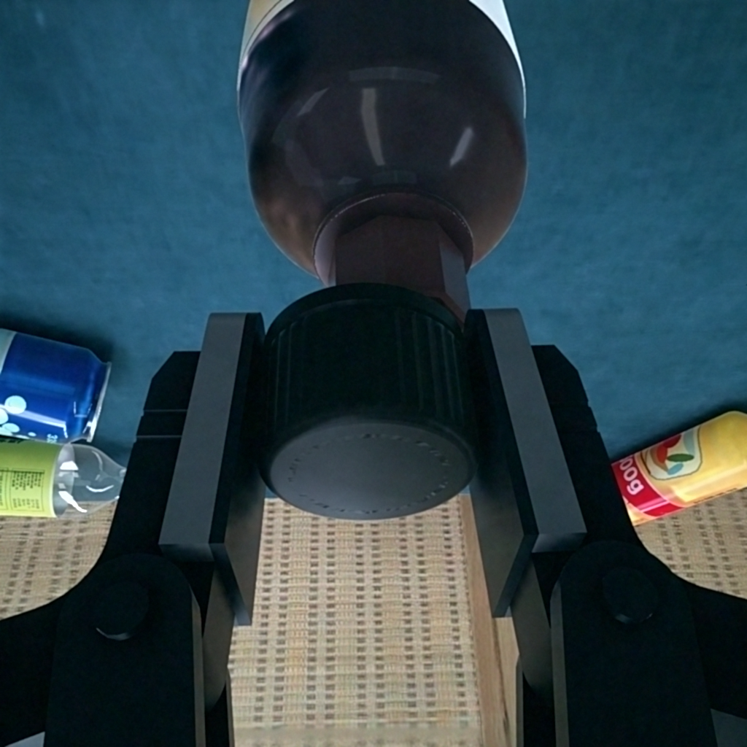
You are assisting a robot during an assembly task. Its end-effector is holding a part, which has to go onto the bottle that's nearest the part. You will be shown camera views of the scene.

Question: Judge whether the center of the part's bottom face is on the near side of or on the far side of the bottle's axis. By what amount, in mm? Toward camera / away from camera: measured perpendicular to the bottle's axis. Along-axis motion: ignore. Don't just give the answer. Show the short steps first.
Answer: Leading end at [364, 356], bottle at [399, 335]
Gap along the axis ≈ 12.0 mm
Pushed straight on, it lands at [363, 294]
Its miss has a component of 42.6 px to the near side
Scale that way ≈ 3.83 px/mm
Offset = 42.6 / 3.83 = 11.1 mm
So: 11.1 mm to the near side

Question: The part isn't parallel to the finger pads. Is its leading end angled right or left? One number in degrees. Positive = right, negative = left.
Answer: 0

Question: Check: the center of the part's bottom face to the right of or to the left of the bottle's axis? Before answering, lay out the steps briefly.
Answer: Leading end at [364, 356], bottle at [399, 335]
Gap along the axis ≈ 12.0 mm
Pushed straight on, it lands at [363, 294]
Its miss has a component of 34.6 px left
Scale that way ≈ 6.07 px/mm
Offset = 34.6 / 6.07 = 5.7 mm
So: left

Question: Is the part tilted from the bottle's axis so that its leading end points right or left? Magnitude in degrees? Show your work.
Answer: Leading end at [364, 356]
10 mm back along its center line: [367, 413]
If it were straight, that would be at [366, 415]
The difference has a component of 1.1 px right
At about 7.23 px/mm, that's 1.1 / 7.23 = 0.2 mm
Its rear end leans asin(0.2 / 10) = 1° that way, so its leading end points left
So: 1° left

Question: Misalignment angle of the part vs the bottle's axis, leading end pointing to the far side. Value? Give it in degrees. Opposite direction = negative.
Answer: 3

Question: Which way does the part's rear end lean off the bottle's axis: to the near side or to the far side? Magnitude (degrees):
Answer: 3° to the near side

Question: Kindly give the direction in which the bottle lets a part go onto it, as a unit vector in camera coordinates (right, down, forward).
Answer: [-0.03, -0.83, 0.56]

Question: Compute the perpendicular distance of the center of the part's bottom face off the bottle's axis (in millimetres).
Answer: 12.5
